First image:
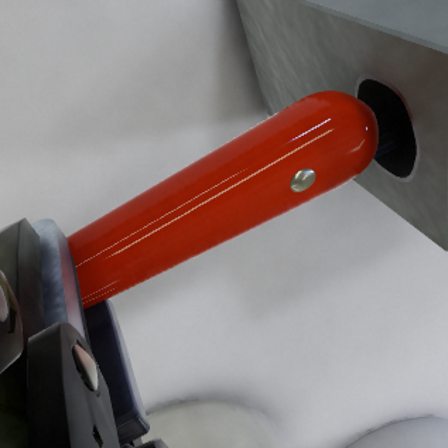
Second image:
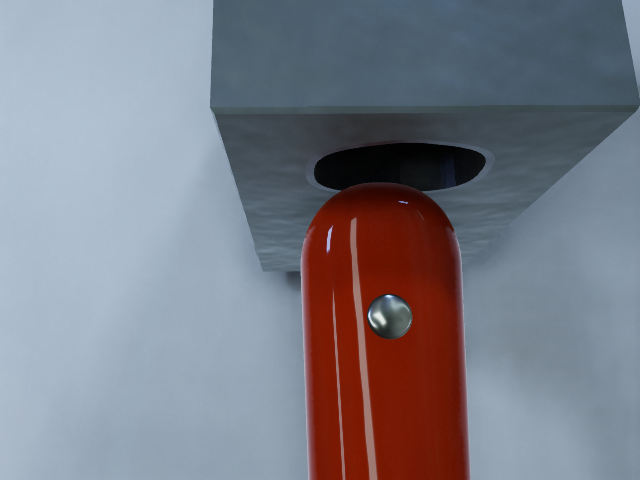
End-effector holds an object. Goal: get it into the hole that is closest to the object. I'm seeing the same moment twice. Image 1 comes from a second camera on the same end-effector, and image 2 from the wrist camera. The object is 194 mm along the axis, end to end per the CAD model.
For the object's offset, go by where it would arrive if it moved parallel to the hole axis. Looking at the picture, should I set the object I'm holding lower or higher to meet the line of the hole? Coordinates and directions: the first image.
lower
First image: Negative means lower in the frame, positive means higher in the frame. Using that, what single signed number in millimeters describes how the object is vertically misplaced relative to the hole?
+3 mm
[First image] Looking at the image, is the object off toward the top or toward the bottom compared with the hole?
It's off toward the top of the image.
